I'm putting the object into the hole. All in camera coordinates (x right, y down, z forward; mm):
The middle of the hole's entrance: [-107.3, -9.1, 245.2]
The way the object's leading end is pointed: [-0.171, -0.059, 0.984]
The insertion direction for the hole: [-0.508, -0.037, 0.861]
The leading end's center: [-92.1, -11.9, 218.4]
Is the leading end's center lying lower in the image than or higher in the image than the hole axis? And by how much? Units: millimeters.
3.9 mm higher

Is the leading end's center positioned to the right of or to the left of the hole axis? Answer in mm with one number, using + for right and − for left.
-0.4

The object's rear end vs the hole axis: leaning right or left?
left

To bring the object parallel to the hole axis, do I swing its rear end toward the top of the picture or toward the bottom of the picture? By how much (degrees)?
1 deg up
